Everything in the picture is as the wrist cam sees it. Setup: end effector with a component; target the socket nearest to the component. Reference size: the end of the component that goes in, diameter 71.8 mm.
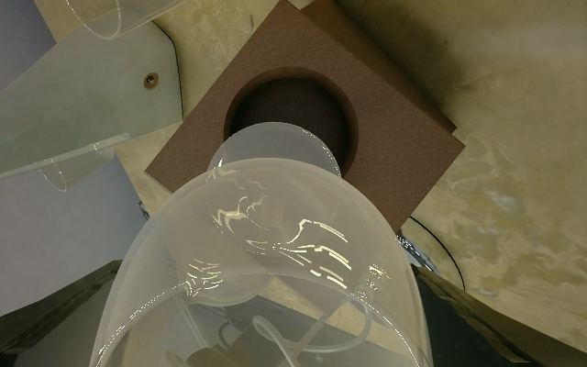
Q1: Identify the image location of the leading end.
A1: (274, 190)
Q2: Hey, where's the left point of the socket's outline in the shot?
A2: (223, 134)
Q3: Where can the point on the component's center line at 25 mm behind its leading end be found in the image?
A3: (273, 201)
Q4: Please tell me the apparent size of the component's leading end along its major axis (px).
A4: 136
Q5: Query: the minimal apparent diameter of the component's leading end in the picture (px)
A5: 132
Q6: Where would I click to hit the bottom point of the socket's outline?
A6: (291, 202)
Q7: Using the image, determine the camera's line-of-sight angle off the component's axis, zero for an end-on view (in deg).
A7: 13
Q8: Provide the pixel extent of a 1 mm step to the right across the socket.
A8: 1.8
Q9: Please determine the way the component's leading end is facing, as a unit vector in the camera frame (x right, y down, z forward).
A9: [-0.02, -0.21, 0.98]
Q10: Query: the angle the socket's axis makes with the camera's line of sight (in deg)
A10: 3
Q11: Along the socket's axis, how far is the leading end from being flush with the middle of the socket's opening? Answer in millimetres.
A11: Hard to tell when looking along the axis: roughly 0 to 23 mm. A look from the side would settle it.
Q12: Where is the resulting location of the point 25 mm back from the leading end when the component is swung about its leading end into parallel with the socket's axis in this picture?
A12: (273, 192)
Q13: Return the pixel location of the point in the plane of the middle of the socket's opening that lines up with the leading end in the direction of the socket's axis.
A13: (274, 188)
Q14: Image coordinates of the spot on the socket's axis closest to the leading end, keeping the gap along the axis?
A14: (292, 133)
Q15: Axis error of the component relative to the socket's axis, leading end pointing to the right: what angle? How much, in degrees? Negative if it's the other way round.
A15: 0
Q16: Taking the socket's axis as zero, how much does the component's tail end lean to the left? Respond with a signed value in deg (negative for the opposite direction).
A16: 0
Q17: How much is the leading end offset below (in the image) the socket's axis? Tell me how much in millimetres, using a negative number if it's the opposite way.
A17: 29.8
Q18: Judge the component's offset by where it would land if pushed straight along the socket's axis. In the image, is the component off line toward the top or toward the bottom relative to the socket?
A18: Toward the bottom
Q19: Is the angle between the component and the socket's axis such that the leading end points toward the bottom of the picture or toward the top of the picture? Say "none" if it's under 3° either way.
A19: up
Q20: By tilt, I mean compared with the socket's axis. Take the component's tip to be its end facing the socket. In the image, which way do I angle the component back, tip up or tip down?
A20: Tip down
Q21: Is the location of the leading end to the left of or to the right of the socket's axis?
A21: left
